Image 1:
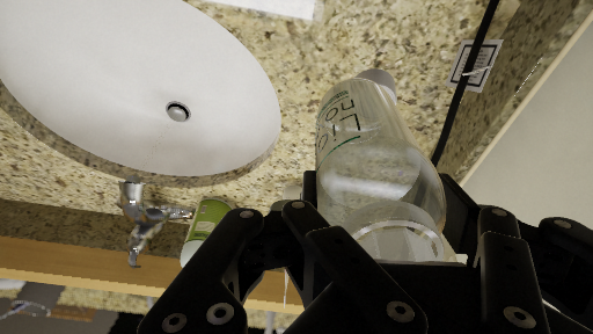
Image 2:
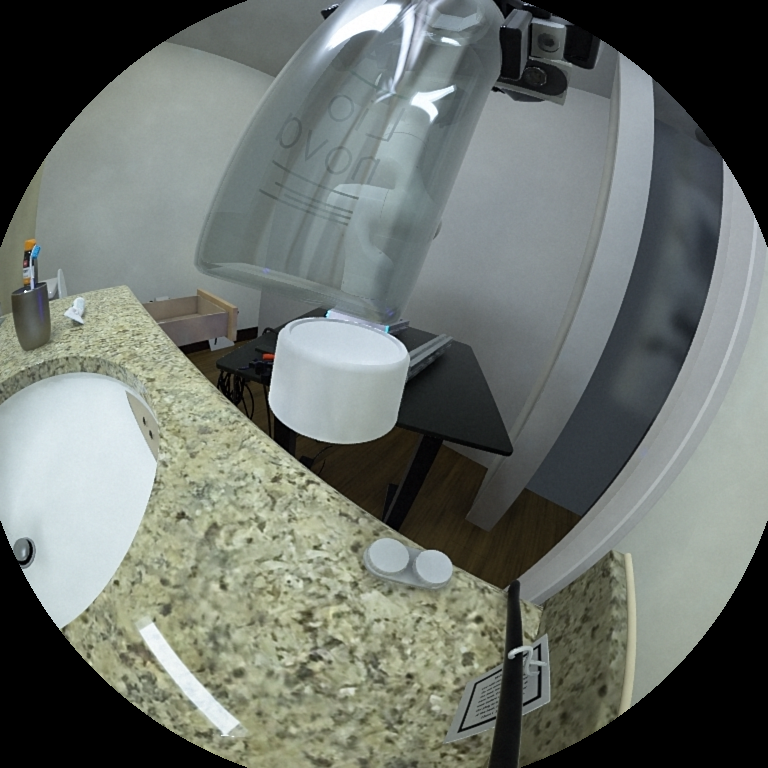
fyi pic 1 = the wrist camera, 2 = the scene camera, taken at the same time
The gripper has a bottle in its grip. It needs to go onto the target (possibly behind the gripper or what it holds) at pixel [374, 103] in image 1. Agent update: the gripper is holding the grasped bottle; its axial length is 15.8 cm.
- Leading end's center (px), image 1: (354, 113)
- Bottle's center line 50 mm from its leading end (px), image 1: (362, 144)
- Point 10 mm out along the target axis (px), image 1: (375, 111)
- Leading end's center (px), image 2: (294, 294)
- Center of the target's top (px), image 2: (346, 336)
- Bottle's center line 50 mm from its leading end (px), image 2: (362, 133)
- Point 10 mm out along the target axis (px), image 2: (355, 298)
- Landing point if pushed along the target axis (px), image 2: (291, 322)
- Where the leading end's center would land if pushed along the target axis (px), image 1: (353, 107)
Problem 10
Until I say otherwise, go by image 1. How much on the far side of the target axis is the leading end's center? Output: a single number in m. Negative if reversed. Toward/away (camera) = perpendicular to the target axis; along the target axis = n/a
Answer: 0.0003
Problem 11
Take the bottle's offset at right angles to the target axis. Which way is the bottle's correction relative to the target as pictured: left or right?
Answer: Right
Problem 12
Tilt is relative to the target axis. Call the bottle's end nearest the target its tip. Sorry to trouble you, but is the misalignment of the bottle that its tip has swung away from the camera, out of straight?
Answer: Yes
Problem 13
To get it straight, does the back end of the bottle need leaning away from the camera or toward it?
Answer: Away from the camera
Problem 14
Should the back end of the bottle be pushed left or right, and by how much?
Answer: Left, 4°
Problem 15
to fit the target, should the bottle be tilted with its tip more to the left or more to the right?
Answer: right
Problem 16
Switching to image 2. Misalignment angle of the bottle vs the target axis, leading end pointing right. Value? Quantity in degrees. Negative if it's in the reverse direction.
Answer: -8
